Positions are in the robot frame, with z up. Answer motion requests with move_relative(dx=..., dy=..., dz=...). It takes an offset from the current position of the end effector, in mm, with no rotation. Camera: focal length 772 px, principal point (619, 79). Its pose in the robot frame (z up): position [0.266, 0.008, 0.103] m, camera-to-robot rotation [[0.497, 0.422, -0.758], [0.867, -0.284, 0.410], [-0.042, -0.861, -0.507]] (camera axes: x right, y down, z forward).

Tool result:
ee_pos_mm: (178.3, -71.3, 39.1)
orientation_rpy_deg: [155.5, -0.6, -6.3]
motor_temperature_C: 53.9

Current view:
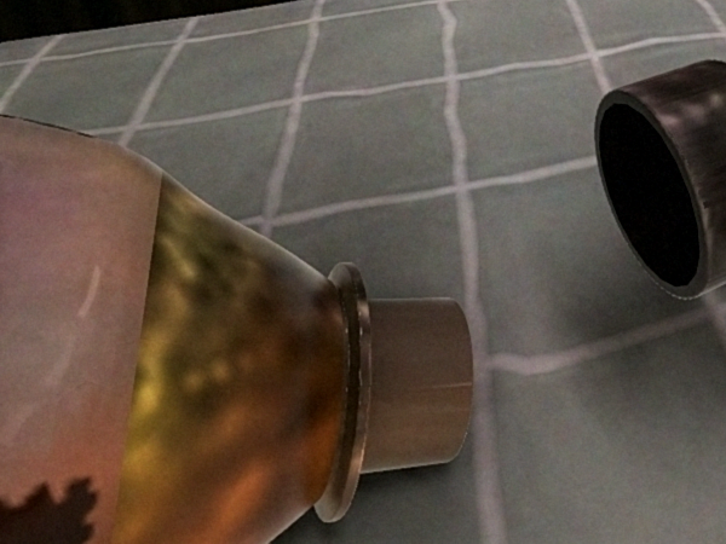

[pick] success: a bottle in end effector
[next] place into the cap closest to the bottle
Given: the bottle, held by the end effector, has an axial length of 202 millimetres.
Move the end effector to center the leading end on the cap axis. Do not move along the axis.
move_relative(dx=2.9, dy=-0.1, dz=21.1)

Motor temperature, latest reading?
53.9 C
